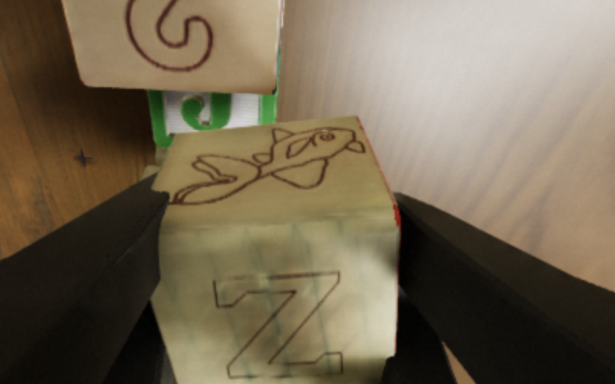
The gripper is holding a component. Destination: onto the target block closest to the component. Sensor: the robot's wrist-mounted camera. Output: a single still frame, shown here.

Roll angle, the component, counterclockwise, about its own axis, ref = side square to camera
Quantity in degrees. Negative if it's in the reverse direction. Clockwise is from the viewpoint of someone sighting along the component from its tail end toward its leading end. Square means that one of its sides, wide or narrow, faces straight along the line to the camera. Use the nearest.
5

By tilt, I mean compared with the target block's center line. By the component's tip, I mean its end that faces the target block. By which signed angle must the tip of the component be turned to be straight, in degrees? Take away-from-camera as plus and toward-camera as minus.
-10°

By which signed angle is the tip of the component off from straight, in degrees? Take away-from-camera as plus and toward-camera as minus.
+10°

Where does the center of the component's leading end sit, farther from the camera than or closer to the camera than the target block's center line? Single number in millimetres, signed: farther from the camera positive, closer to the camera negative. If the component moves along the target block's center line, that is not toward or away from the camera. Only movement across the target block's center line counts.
0.4

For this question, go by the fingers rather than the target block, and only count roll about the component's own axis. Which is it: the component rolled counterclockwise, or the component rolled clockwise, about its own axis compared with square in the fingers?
Counterclockwise

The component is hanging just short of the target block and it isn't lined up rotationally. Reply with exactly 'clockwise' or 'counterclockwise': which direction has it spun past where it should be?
counterclockwise

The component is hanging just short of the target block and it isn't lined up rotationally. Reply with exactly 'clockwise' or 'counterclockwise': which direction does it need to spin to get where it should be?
clockwise

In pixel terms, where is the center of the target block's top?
(212, 99)

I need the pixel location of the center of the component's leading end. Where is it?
(274, 195)

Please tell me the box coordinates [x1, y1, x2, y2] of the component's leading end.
[177, 111, 358, 264]

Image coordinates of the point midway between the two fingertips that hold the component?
(276, 218)

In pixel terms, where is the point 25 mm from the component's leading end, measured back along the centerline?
(275, 294)

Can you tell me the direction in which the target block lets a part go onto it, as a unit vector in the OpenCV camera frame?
[0.02, -0.63, 0.77]

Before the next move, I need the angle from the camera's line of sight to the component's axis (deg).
32 deg

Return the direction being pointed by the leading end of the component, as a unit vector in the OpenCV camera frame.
[0.02, -0.49, 0.87]

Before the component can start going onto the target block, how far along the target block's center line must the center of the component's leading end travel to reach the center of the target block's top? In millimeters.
30.6 mm

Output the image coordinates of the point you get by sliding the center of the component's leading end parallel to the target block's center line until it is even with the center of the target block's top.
(275, 108)

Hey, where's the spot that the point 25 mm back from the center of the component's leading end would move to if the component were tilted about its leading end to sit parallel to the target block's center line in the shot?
(274, 316)
